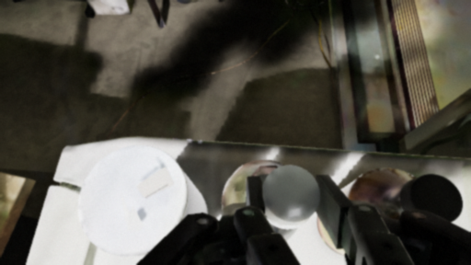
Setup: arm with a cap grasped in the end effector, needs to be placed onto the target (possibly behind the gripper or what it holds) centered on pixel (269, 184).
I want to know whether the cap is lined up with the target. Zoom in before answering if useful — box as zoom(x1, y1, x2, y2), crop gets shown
zoom(200, 135, 330, 265)
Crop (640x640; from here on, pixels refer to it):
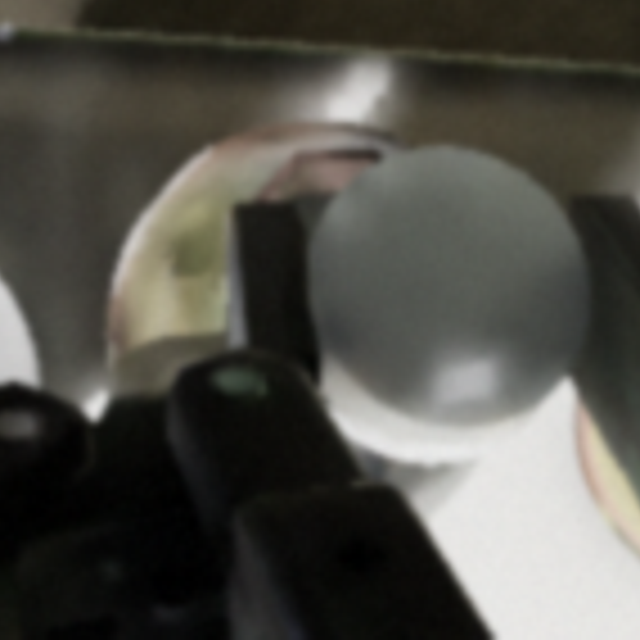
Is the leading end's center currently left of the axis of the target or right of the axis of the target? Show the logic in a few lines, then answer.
Leading end at (422, 325), target at (342, 243)
Gap along the axis ≈ 7.3 mm
Pushed straight on, it lands at (415, 334)
Its miss has a component of 68.4 px right
Scale that way ≈ 8.25 px/mm
Offset = 68.4 / 8.25 = 8.3 mm
=> Right
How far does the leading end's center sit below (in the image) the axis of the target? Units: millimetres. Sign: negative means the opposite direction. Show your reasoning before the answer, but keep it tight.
Leading end at (422, 325), target at (342, 243)
Gap along the axis ≈ 7.3 mm
Pushed straight on, it lands at (415, 334)
Its miss has a component of 91.1 px down in the image
Scale that way ≈ 8.32 px/mm
Offset = 91.1 / 8.32 = 10.9 mm
=> 10.9
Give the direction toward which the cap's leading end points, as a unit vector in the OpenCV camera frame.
[-0.02, 0.43, 0.90]
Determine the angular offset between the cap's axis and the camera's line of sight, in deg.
16
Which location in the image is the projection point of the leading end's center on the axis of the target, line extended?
(346, 231)
